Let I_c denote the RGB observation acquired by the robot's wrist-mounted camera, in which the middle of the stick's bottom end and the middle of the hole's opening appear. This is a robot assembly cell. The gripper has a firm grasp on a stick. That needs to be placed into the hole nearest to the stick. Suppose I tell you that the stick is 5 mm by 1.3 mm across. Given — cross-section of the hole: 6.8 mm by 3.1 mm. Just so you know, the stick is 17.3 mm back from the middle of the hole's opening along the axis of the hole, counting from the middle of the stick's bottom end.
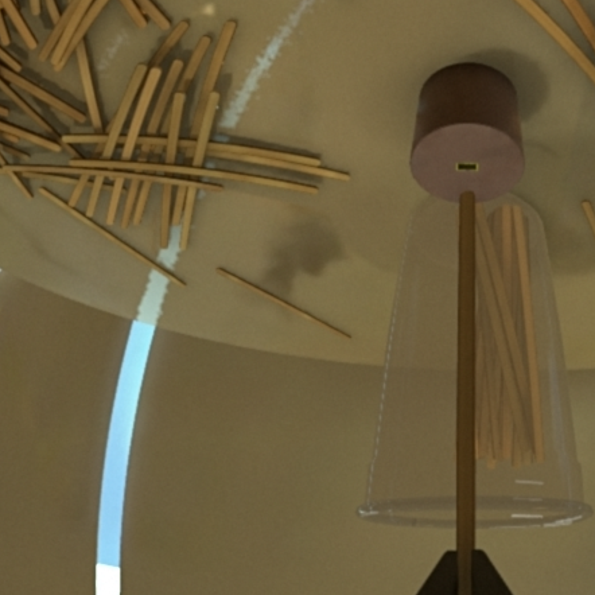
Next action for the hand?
Tilt the stick's rear end 5° toward the viewer, pivoting on its leading end. Roll it 21° clockwise, as seen from its rear end. Shift the stick 4 mm away from the viewer. Then guide it straight in.
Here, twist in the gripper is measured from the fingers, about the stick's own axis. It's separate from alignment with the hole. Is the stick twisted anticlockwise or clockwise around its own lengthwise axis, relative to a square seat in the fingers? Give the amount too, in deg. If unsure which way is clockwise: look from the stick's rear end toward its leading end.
Unclear from this view: probably between 7° anticlockwise and 39° anticlockwise. A closer look or another angle would help.
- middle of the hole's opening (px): (467, 166)
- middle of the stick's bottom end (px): (467, 191)
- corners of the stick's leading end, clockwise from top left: (460, 192), (473, 189), (475, 191), (461, 194)
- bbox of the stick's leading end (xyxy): [460, 189, 475, 194]
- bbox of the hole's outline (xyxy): [457, 163, 477, 170]
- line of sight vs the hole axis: 41°
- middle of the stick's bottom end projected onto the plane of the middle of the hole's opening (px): (468, 159)
